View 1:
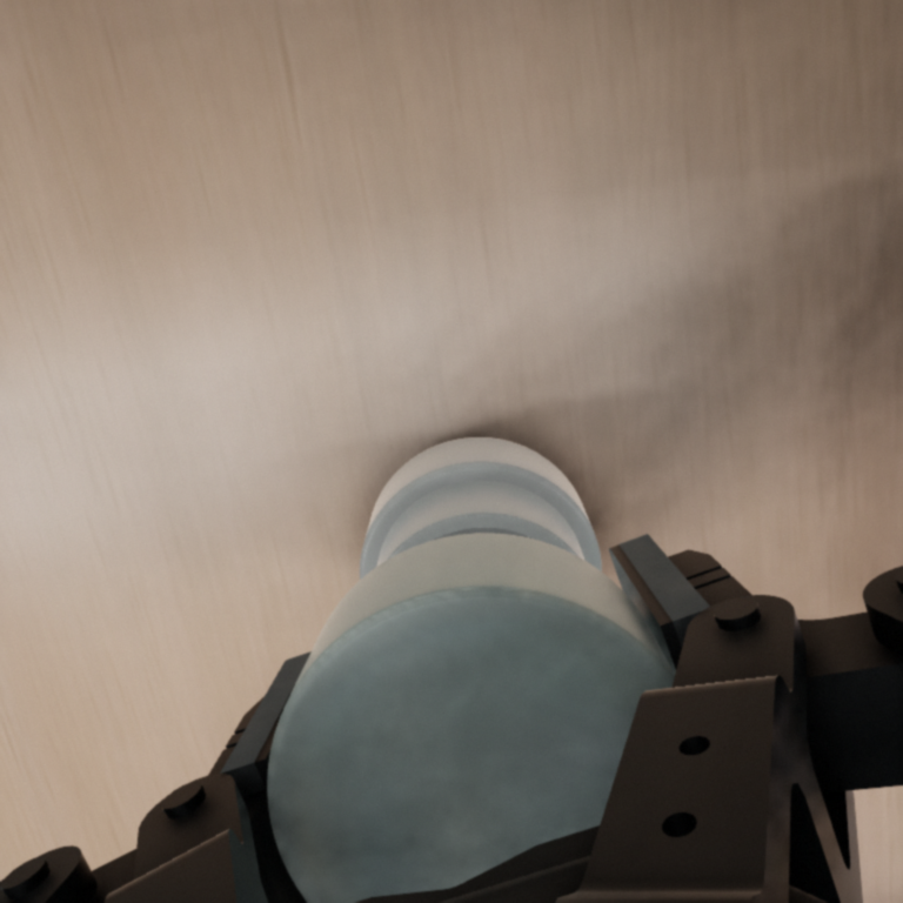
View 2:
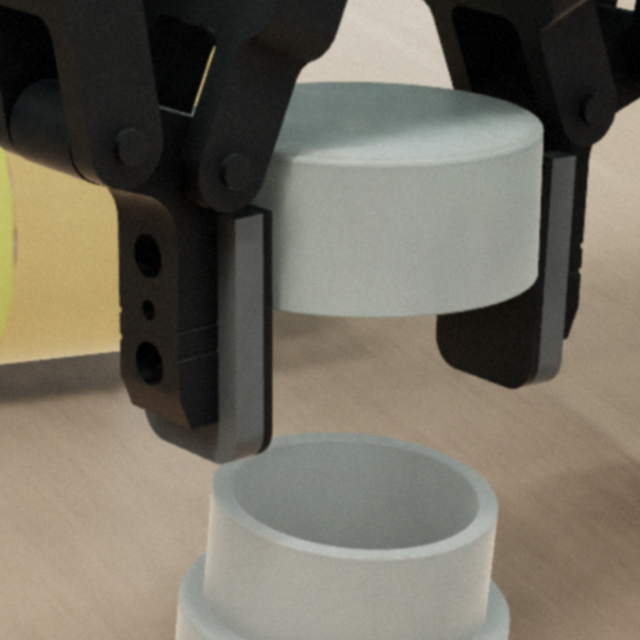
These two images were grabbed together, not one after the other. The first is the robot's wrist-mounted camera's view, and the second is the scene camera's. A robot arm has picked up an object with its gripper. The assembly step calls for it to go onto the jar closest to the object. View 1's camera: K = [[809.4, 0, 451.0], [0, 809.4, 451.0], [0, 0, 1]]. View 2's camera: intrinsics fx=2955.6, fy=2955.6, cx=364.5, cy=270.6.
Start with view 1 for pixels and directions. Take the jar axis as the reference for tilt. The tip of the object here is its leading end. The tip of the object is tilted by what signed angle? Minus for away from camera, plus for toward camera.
-6.7°
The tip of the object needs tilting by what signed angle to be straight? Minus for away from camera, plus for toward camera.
+6.7°
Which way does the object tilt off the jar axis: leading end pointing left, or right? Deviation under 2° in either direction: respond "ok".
ok
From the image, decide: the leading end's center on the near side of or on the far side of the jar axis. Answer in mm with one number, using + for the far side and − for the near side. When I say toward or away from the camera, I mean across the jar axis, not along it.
-4.9
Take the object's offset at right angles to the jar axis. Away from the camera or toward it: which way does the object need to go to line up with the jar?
away
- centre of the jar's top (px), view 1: (483, 620)
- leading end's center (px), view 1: (485, 707)
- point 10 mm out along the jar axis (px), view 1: (484, 648)
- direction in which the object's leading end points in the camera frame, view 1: [0.03, -0.18, 0.98]
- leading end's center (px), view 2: (360, 267)
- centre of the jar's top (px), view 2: (355, 491)
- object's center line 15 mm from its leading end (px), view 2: (362, 170)
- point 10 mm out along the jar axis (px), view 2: (361, 432)
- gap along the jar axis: 35.0 mm
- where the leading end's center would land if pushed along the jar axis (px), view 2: (340, 477)
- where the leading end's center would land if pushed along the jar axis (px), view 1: (479, 597)
